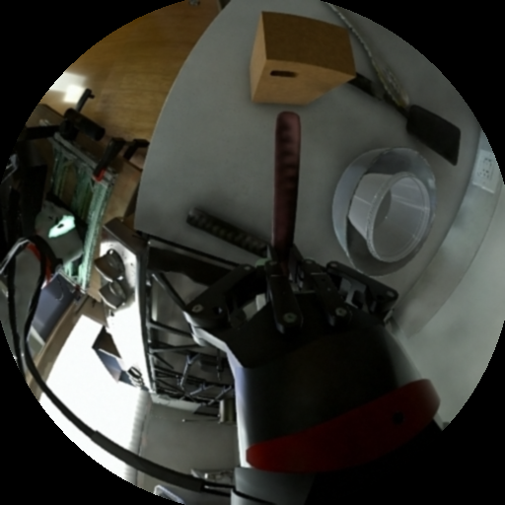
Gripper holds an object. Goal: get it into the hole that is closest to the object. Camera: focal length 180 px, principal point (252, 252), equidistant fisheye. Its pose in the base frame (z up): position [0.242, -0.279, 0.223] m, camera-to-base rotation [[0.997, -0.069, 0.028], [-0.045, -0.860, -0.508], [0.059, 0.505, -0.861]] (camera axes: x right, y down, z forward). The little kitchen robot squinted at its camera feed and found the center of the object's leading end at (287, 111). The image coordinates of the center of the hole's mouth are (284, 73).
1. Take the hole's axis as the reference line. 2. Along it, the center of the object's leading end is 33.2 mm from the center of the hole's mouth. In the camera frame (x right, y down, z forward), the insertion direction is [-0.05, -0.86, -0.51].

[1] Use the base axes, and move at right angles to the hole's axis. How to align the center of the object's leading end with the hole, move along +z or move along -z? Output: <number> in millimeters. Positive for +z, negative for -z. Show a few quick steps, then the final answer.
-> Move right ≈ -0.4 mm, along [0.97, 0.00, 0.25]
Move farther from the camera ≈ -0.2 mm, along [0.25, 0.00, -0.97]
z: -0.4 × 0.25 + -0.2 × -0.97 = 0.1 mm
So: 0.1
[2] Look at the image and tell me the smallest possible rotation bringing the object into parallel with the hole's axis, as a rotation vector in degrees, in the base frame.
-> [-4, 0, 0]
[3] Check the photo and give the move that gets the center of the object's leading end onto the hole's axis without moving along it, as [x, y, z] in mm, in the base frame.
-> [-0.5, 0.0, 0.1]
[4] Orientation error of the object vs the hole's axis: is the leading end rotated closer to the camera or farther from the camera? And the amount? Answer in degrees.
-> Closer, 4°
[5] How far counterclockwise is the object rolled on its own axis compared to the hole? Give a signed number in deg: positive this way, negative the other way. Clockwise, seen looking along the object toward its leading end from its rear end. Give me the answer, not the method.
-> 2
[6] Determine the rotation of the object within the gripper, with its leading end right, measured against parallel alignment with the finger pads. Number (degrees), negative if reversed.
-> -1
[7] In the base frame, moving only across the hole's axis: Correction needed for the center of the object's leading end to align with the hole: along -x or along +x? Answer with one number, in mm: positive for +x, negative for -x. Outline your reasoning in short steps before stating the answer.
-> Move right ≈ -0.4 mm, along [0.97, 0.00, 0.25]
Move farther from the camera ≈ -0.2 mm, along [0.25, 0.00, -0.97]
x: -0.4 × 0.97 + -0.2 × 0.25 = -0.4 mm
So: -0.4
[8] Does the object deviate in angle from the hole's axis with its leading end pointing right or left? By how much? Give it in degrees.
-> Right, 1°
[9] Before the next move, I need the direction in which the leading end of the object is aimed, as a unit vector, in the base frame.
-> [0.01, 1.00, 0.07]
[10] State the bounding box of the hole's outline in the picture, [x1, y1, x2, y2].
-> [270, 70, 299, 77]
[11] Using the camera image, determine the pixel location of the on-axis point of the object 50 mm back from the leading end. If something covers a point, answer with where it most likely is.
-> (287, 175)
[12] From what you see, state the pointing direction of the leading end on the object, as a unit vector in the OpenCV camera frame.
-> [-0.03, -0.82, -0.57]
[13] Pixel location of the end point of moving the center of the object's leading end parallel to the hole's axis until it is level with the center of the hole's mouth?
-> (285, 74)
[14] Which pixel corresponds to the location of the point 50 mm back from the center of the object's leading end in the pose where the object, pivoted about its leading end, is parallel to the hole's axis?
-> (289, 175)
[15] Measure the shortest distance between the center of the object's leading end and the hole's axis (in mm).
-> 0.5 mm
